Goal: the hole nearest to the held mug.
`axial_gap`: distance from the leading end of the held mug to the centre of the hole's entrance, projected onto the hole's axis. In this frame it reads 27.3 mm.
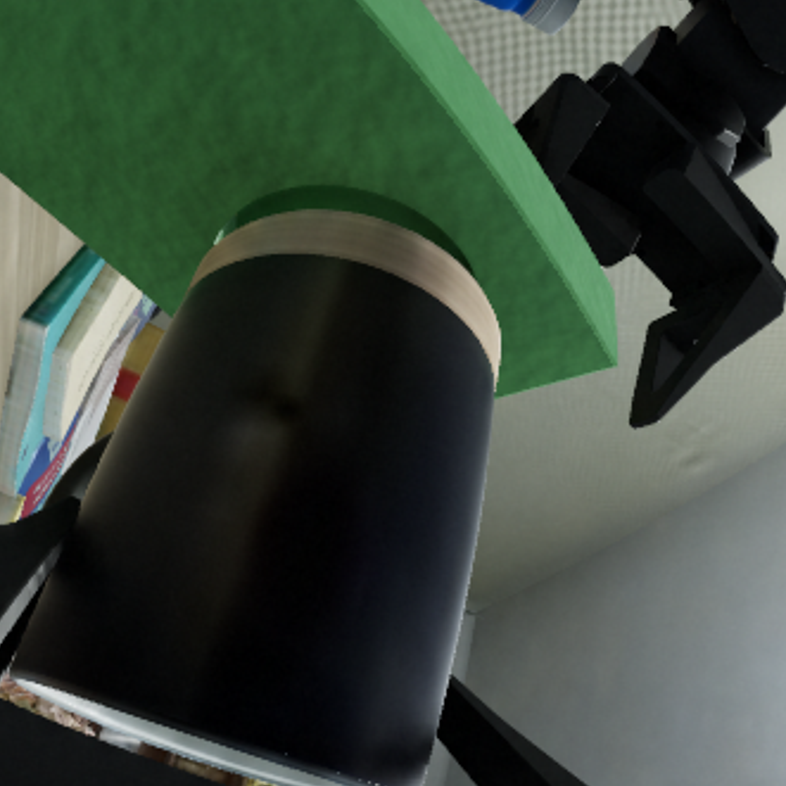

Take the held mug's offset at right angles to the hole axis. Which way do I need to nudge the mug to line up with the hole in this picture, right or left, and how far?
Left, 2.9 mm

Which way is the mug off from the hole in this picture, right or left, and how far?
Right, 2.9 mm

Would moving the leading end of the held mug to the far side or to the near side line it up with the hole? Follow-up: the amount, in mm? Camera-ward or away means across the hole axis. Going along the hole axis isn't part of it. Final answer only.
19.0 mm to the far side

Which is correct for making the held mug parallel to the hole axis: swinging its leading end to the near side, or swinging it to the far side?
Far side

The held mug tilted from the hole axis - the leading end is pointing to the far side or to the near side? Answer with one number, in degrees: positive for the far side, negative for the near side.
-2
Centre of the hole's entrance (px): (341, 298)
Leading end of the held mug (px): (344, 325)
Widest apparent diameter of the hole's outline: 276 px
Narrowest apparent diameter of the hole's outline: 193 px
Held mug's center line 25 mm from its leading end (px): (319, 406)
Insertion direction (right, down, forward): [0.30, -0.82, 0.50]
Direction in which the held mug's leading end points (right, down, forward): [0.30, -0.83, 0.47]
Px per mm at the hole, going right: 3.4
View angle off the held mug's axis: 50°
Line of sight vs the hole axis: 46°
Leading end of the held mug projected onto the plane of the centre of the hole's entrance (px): (365, 255)
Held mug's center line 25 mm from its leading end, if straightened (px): (319, 404)
